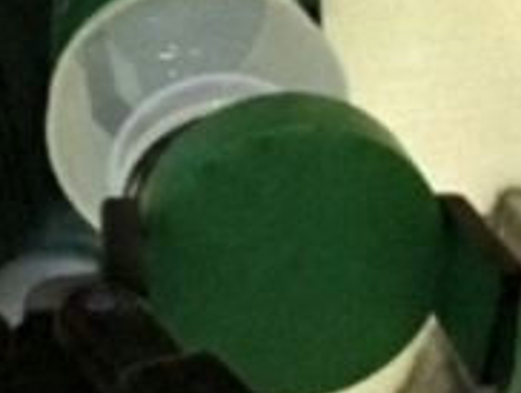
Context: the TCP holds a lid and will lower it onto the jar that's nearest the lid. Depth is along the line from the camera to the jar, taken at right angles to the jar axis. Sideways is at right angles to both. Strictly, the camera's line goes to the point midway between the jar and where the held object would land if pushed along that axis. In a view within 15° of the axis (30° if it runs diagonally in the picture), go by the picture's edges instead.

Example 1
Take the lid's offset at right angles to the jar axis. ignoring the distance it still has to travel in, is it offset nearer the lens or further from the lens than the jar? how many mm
nearer the lens, 3.0 mm
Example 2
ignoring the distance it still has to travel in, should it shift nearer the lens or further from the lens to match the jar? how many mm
further from the lens, 3.0 mm
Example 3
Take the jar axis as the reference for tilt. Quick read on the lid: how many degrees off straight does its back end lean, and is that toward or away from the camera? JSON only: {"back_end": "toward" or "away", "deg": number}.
{"back_end": "toward", "deg": 7}
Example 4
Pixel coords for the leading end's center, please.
(282, 233)
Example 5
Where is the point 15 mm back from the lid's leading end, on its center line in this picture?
(295, 270)
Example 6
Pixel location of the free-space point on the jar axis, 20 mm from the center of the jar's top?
(244, 263)
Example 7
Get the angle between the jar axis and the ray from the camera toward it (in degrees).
34°
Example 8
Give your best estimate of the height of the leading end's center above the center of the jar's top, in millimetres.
18.8 mm
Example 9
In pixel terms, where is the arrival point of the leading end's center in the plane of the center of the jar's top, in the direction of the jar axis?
(263, 186)
